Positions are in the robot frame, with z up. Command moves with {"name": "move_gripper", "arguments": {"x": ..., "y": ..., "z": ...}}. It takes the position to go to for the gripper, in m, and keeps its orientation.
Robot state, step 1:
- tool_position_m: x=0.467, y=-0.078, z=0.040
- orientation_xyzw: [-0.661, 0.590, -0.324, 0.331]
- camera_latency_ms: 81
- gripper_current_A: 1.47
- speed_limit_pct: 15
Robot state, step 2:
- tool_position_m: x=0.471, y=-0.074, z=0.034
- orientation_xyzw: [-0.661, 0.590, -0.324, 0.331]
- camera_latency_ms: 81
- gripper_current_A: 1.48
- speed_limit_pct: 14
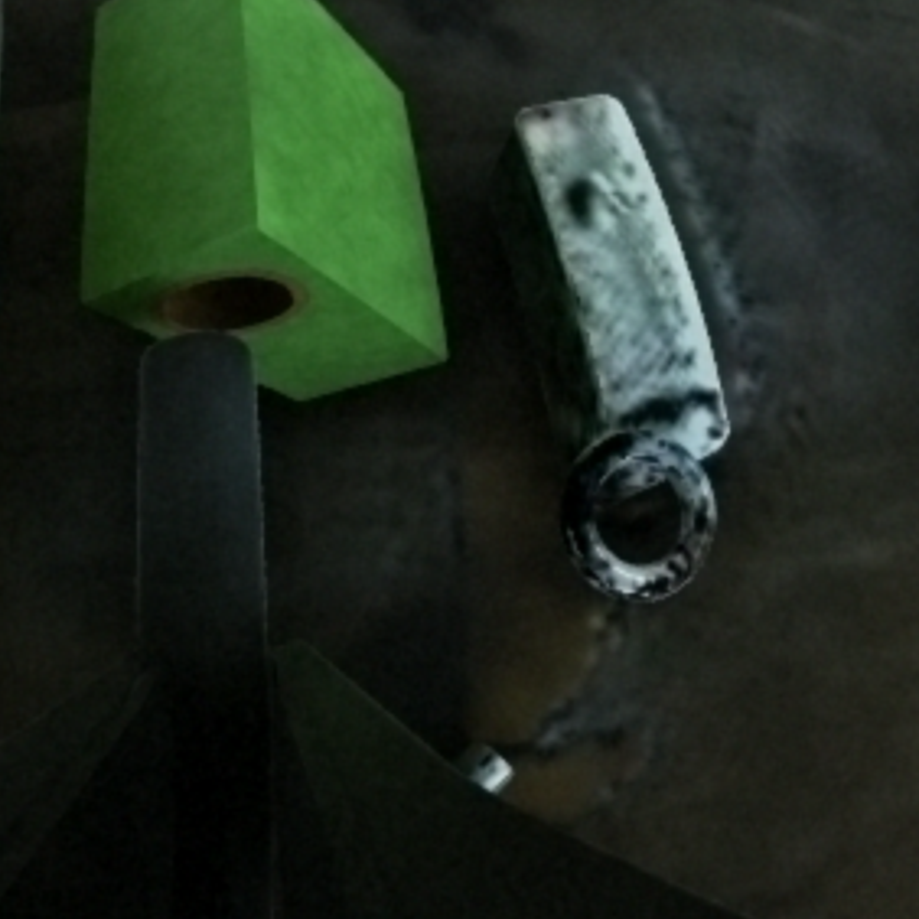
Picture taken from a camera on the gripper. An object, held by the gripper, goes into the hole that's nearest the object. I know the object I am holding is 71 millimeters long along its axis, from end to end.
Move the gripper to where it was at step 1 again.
{"name": "move_gripper", "arguments": {"x": 0.467, "y": -0.078, "z": 0.040}}
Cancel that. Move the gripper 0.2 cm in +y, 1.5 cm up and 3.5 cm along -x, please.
{"name": "move_gripper", "arguments": {"x": 0.436, "y": -0.072, "z": 0.049}}
